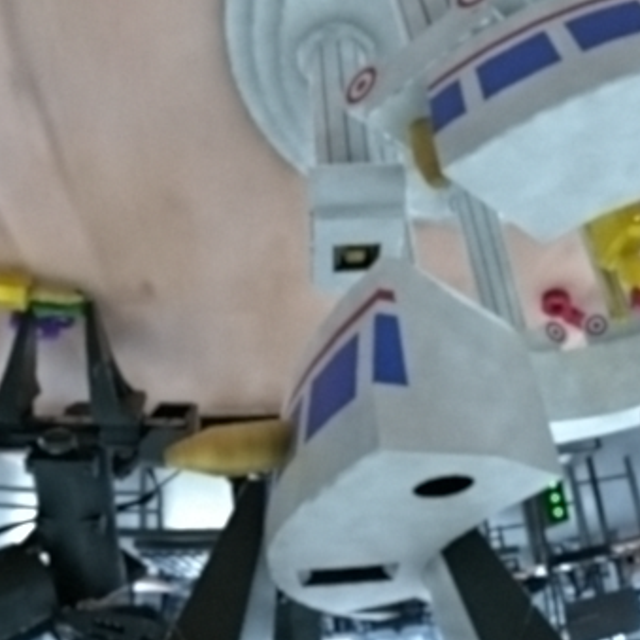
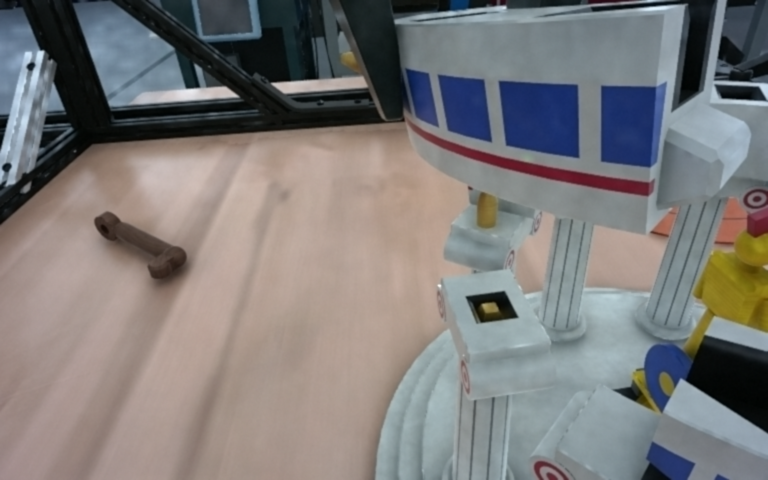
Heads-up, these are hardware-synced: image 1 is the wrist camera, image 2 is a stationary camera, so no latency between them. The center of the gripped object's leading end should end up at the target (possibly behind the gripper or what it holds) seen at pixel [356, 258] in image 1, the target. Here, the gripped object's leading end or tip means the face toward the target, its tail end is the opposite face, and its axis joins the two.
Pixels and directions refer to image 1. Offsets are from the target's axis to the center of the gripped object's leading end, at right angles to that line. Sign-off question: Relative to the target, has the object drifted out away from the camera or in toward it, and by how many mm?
In toward the camera, 1.9 mm

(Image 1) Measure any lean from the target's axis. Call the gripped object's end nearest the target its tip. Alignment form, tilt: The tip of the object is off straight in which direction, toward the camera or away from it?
The tip is off straight by 9° away from the camera.

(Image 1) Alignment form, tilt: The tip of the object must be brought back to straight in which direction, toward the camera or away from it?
The tip must be brought back 9° toward the camera.

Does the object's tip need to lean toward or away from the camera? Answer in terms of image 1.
It needs to lean toward the camera.
